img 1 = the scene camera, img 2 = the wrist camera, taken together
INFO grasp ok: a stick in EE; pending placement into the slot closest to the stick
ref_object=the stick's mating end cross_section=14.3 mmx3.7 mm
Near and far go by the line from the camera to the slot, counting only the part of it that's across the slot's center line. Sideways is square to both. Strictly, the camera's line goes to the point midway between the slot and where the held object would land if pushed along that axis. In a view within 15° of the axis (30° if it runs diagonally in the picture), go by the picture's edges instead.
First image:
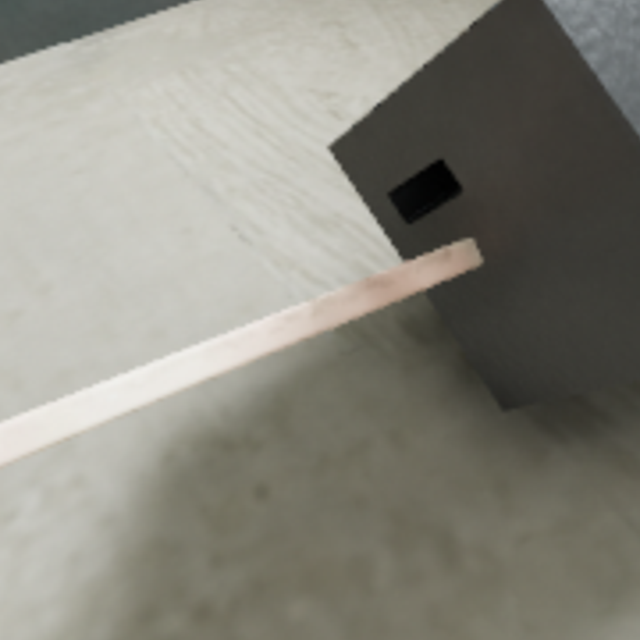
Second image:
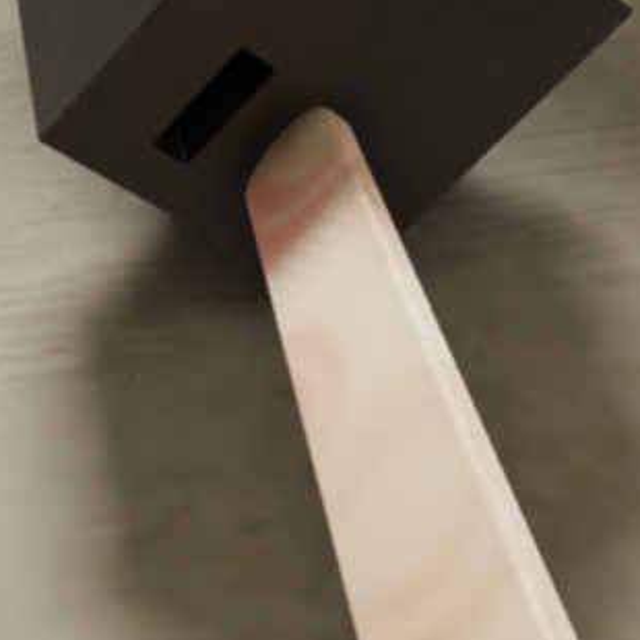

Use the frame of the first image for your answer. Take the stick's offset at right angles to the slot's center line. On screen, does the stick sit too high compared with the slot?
No
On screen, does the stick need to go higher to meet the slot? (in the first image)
Yes
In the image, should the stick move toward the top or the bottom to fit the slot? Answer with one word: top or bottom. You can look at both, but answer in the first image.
top
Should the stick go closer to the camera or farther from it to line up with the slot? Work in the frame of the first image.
Farther
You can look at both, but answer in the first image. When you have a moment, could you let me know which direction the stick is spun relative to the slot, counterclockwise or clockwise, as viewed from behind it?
Clockwise
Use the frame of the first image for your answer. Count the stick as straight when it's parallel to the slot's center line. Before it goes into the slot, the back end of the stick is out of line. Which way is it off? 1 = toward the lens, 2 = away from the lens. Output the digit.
1
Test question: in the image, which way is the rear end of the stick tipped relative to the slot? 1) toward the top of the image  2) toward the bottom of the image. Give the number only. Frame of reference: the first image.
1
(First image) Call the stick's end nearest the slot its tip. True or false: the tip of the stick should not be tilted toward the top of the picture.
False
